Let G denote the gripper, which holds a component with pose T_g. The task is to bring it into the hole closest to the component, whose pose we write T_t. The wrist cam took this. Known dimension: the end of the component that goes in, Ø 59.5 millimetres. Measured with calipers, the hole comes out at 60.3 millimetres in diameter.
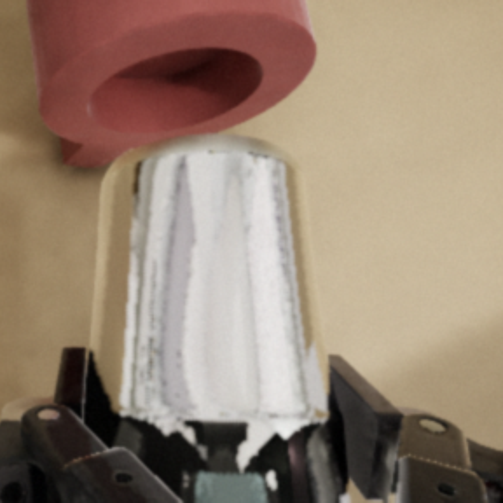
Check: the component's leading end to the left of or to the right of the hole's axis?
right

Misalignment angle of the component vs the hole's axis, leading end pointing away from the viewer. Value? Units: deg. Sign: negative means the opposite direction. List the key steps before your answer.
If it were straight, the component would be seen about 73° from end-on
It's seen about 68° from end-on
Its tail end leans 73 - 68 = 5° toward the viewer, so its leading end points away from the viewer
Answer: 5

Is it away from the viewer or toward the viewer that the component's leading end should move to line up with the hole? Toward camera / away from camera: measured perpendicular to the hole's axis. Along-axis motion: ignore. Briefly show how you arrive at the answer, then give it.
Leading end at (198, 169), hole at (173, 96)
Gap along the axis ≈ 33.8 mm
Pushed straight in, it lands at (179, 66)
Its miss has a component of 27.7 px toward the viewer
Scale that way ≈ 1.38 px/mm
Offset = 27.7 / 1.38 = 20.1 mm
Answer: away

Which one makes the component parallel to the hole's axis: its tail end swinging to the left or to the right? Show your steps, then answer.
Leading end at (198, 169)
50 mm back along its center line: (202, 338)
If it were straight, that would be at (228, 337)
The difference has a component of 25.1 px to the left
At about 3.65 px/mm, that's 25.1 / 3.65 = 6.9 mm
Its tail end leans asin(6.9 / 50) = 8° that way, so its leading end points to the right
Answer: right

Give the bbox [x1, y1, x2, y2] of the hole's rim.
[87, 47, 263, 133]

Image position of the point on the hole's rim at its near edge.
(164, 53)

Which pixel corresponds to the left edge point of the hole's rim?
(89, 116)

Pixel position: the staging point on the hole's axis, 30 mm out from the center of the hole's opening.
(187, 178)
